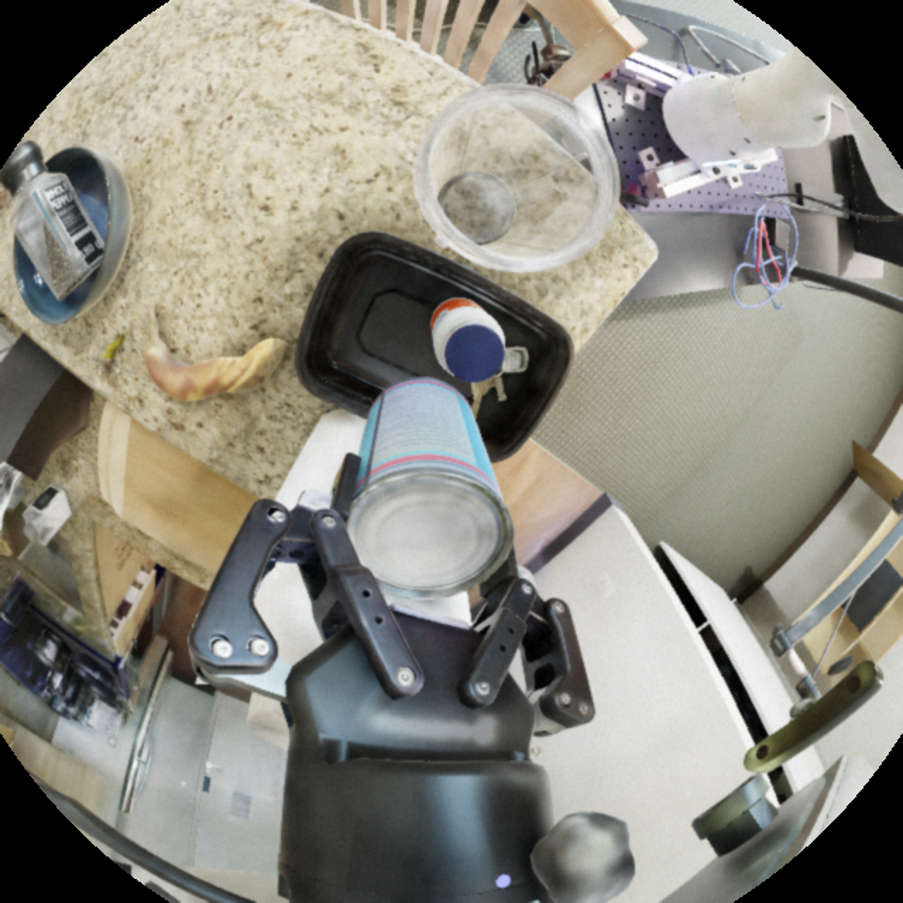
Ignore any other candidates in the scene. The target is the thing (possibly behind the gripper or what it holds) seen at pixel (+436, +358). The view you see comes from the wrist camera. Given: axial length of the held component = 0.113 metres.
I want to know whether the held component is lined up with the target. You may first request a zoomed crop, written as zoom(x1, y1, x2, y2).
zoom(170, 50, 710, 590)
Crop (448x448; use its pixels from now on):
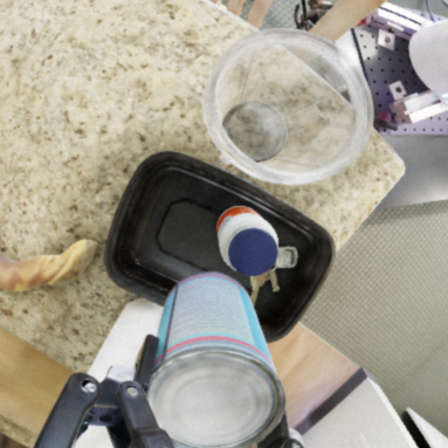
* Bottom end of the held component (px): [208, 312]
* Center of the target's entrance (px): [221, 256]
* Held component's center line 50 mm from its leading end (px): [209, 345]
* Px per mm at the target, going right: 1.0
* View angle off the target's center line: 16 degrees
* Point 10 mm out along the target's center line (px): [222, 258]
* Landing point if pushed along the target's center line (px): [207, 281]
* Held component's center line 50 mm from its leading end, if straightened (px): [209, 346]
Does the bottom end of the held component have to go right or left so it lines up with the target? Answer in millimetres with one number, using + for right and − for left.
+16.5
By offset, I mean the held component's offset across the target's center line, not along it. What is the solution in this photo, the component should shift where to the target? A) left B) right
B
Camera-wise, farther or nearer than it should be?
Farther
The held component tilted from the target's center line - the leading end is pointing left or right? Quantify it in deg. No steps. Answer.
0 degrees
